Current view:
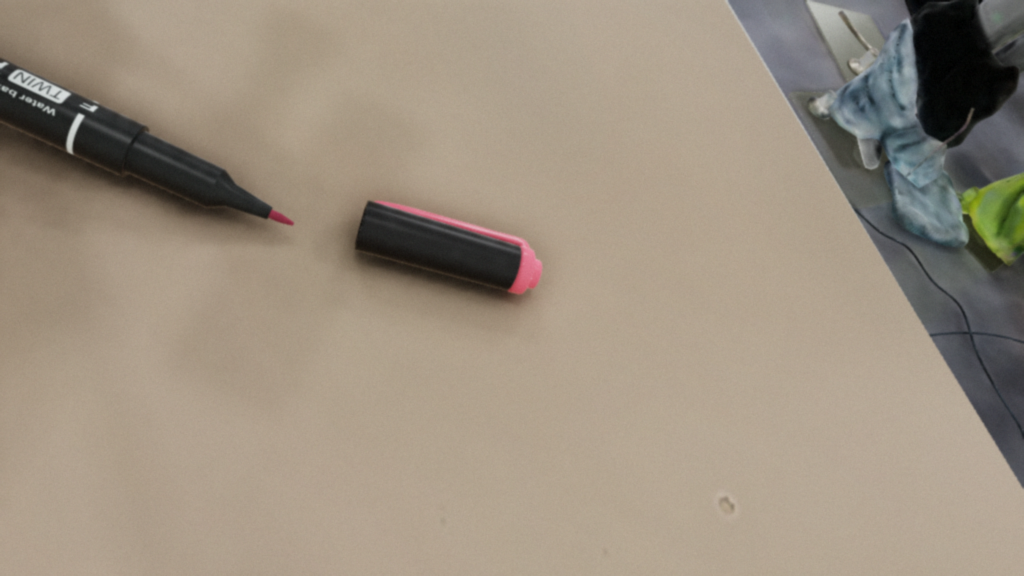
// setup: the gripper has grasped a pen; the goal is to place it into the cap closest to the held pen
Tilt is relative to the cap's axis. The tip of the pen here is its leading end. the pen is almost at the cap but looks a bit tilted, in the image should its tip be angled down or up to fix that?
its tip should be angled up.
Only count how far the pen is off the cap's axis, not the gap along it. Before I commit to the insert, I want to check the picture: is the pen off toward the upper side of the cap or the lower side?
It's off toward the lower side in the picture.
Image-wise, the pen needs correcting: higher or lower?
Higher
